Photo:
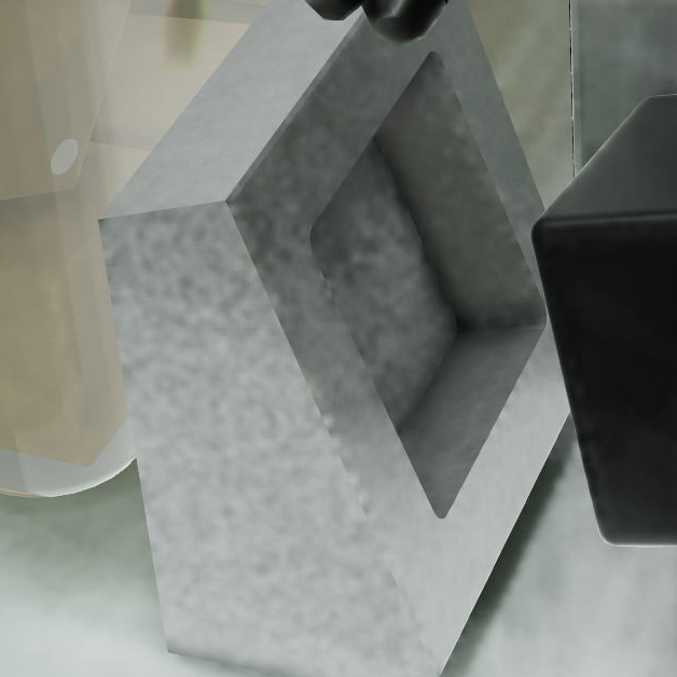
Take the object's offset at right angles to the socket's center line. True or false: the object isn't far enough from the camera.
False

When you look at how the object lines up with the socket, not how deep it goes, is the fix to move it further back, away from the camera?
No

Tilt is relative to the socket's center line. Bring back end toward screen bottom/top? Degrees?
Toward screen top, 4°

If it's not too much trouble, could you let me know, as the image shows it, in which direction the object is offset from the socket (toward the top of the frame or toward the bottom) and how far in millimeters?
Toward the bottom of the frame, 11.5 mm

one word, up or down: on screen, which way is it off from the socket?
down

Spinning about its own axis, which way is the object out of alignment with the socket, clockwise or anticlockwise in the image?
It's out clockwise.

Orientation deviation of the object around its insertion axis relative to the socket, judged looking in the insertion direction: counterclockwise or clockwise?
clockwise

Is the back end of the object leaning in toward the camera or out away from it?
away

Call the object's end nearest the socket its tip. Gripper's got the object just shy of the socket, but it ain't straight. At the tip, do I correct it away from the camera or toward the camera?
Away

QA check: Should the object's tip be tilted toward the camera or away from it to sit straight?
The tip should be tilted 3° away from the camera.
